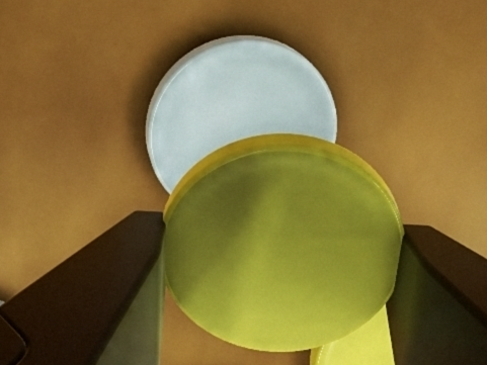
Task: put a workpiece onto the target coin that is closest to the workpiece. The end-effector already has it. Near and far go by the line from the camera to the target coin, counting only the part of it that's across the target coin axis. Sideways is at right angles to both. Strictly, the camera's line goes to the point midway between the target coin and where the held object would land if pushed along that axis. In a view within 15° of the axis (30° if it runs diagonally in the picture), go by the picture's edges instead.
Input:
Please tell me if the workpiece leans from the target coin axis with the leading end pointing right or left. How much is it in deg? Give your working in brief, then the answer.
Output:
Leading end at [279, 238]
10 mm back along its center line: [283, 288]
If it were straight, that would be at [301, 278]
The difference has a component of 20.4 px left
At about 9.21 px/mm, that's 20.4 / 9.21 = 2.2 mm
Its back end leans asin(2.2 / 10) = 13° that way, so its leading end points right
So: 13° right

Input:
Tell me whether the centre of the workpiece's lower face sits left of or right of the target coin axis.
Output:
Left

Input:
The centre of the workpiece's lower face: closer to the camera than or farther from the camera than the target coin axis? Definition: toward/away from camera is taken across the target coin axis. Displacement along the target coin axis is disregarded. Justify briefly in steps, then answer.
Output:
Leading end at [279, 238], target coin at [243, 135]
Gap along the axis ≈ 27.6 mm
Pushed straight on, it lands at [234, 158]
Its miss has a component of 15.8 px farther from the camera
Scale that way ≈ 6.27 px/mm
Offset = 15.8 / 6.27 = 2.5 mm
So: Farther
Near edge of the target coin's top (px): [196, 54]
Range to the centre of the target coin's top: 13.1 cm
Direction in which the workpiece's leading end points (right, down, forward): [0.06, -0.44, 0.90]
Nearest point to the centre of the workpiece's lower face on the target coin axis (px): [291, 210]
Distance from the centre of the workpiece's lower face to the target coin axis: 3.9 mm
